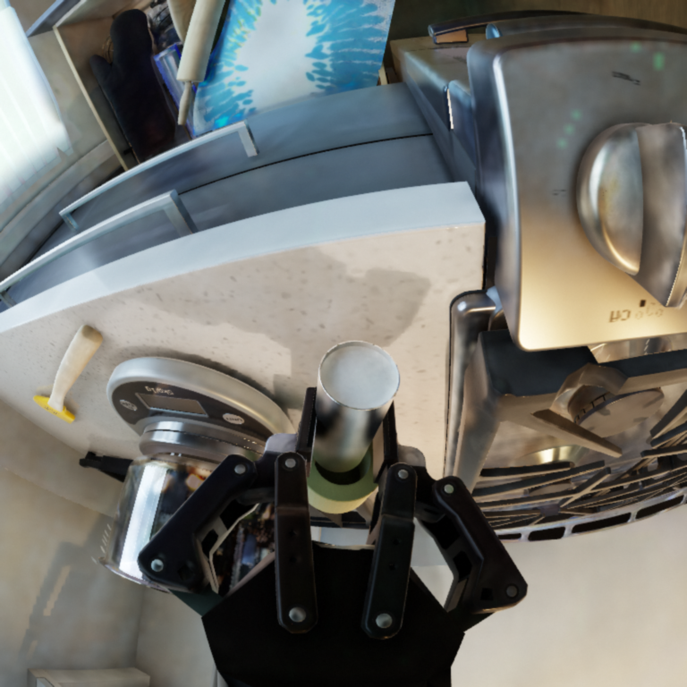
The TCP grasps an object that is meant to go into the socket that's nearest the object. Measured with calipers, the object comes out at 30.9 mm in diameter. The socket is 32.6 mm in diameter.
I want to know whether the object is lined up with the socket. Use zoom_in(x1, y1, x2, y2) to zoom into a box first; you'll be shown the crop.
zoom_in(240, 370, 400, 530)
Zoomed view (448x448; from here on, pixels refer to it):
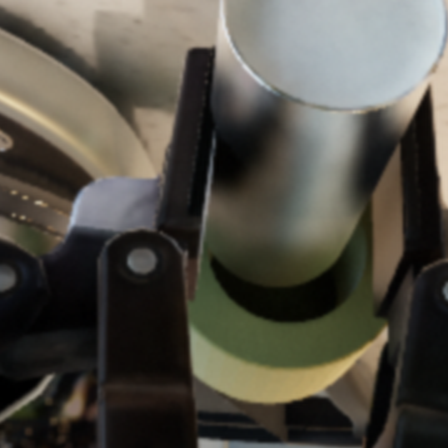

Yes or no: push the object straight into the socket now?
No. Move the object 4.4 mm to the right and 4.9 mm nearer to the camera. Then slide it straight in.
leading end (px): (275, 215)
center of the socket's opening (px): (287, 245)
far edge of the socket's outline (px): (311, 176)
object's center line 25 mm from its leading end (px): (289, 168)
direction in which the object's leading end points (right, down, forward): [-0.12, 0.60, 0.79]
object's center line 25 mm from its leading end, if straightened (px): (289, 169)
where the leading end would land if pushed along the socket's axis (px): (274, 217)
